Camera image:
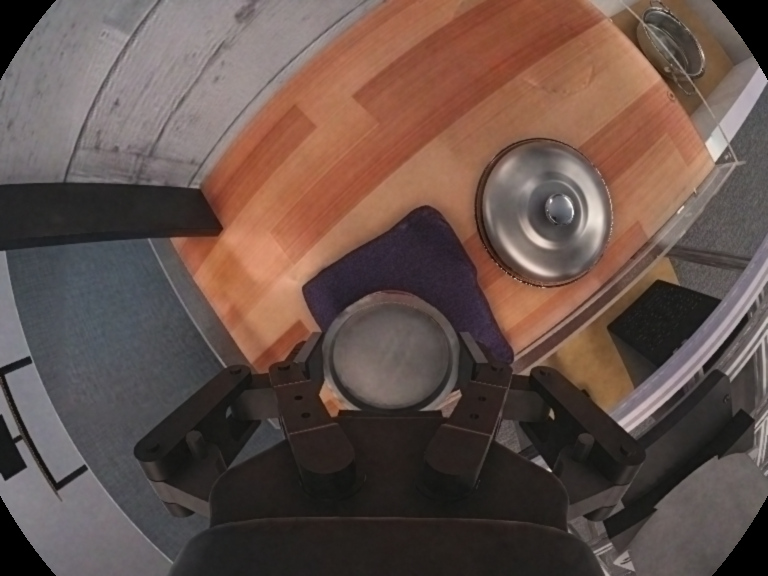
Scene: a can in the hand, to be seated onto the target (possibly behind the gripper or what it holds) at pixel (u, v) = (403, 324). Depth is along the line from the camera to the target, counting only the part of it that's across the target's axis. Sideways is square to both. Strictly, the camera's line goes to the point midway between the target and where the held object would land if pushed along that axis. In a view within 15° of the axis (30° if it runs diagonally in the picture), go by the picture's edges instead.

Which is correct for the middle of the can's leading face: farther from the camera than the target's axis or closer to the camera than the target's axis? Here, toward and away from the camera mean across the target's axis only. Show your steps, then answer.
Leading end at x=391, y=343, target at x=403, y=324
Gap along the axis ≈ 9.9 mm
Pushed straight on, it lands at x=394, y=337
Its miss has a component of 15.1 px farther from the camera
Scale that way ≈ 1.57 px/mm
Offset = 15.1 / 1.57 = 9.6 mm
Final answer: farther
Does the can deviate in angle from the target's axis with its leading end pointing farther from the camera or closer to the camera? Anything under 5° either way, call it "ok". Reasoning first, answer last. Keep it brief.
Leading end at x=391, y=343
30 mm back along its center line: x=390, y=363
If it were straight, that would be at x=378, y=365
The difference has a component of 6.9 px closer to the camera
At about 1.84 px/mm, that's 6.9 / 1.84 = 3.8 mm
Its rear end leans asin(3.8 / 30) = 7° that way, so its leading end points farther from the camera
Final answer: farther
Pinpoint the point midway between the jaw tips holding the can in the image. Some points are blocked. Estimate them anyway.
x=390, y=350
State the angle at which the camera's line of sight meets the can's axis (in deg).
19°
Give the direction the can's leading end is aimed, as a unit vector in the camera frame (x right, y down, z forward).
[0.03, -0.14, 0.99]
